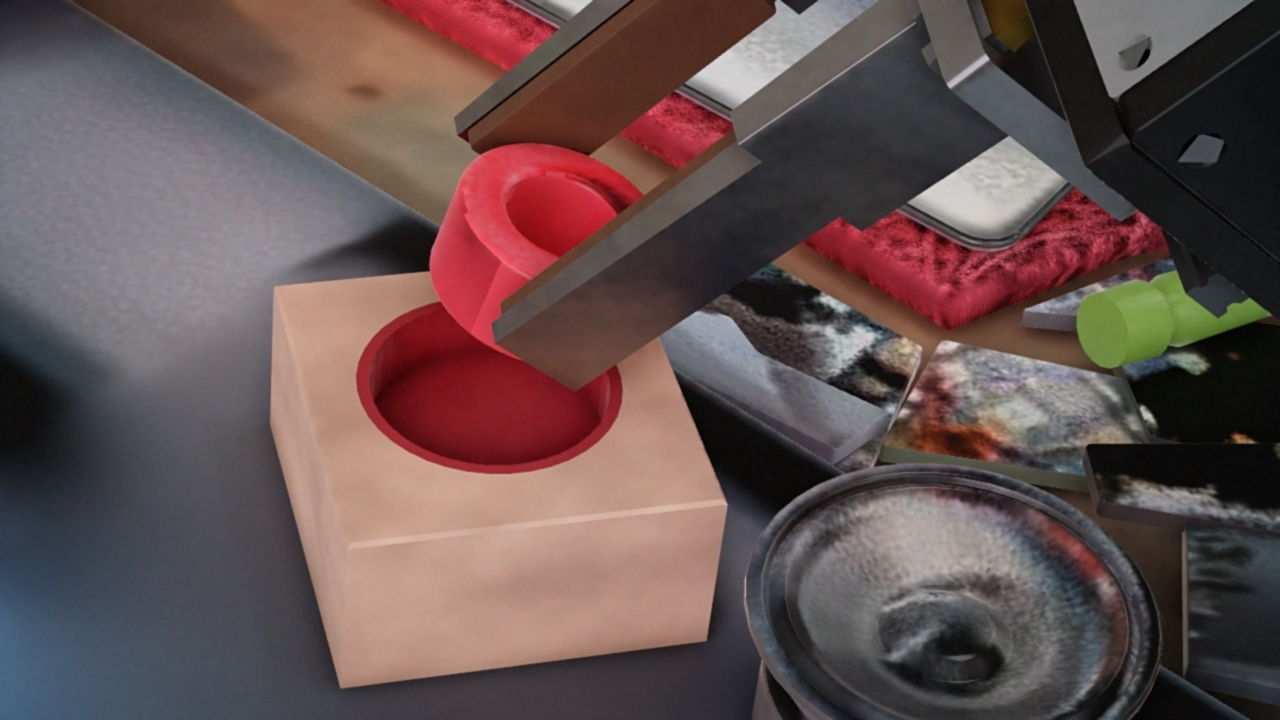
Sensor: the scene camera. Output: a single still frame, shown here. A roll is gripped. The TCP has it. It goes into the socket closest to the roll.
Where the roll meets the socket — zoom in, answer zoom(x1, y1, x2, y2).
zoom(310, 0, 890, 580)
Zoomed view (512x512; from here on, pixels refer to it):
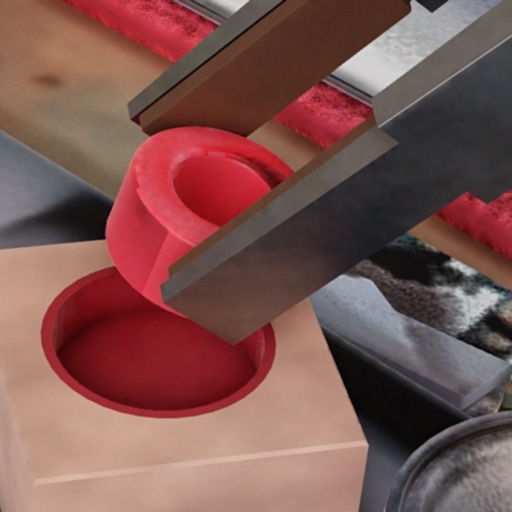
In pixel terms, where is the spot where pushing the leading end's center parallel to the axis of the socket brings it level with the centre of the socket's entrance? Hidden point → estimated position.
(192, 294)
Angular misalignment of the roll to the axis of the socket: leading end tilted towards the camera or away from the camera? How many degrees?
away, 1.3 deg
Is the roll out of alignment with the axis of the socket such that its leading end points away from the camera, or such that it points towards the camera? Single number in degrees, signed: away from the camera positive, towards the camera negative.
1.3
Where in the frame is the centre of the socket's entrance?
(158, 337)
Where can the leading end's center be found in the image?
(195, 258)
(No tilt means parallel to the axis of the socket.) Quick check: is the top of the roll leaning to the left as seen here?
No.
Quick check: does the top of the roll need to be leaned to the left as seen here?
Yes.
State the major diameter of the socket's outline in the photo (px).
212 px
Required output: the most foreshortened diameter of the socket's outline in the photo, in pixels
140 px
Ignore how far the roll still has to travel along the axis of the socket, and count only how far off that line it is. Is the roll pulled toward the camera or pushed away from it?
pushed
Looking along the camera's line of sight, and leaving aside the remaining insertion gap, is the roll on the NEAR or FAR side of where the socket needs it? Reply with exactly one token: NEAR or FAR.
FAR
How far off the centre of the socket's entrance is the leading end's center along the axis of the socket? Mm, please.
7.6 mm
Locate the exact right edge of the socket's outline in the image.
(265, 347)
